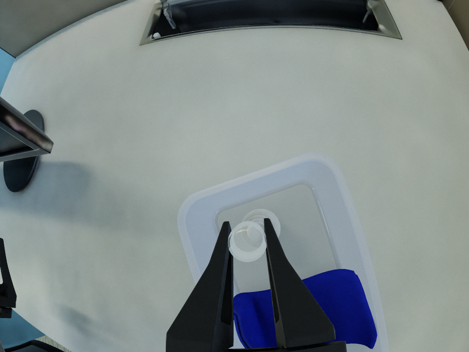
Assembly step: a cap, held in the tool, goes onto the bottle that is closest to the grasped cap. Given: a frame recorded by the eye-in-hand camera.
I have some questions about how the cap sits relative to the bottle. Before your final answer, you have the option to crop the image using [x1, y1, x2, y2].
[200, 180, 300, 280]
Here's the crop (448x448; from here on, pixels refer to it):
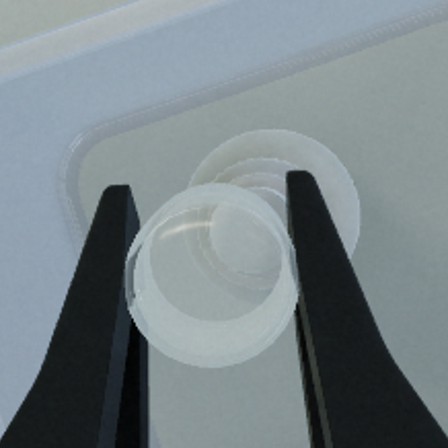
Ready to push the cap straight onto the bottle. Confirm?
No. Tilt the cap's back end 5° left and 3° up in the image, pivoting on its leading end. Shift the cap 4.2 mm right and 3.1 mm up in the image. Then guide it straight on.
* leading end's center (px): [216, 256]
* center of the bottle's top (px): [252, 230]
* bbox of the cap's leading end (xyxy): [142, 183, 290, 328]
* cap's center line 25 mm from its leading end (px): [211, 281]
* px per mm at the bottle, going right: 6.4
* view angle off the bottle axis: 5°
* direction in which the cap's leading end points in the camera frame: [0.08, 0.14, 0.99]
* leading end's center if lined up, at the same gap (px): [245, 235]
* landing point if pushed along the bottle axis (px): [225, 250]
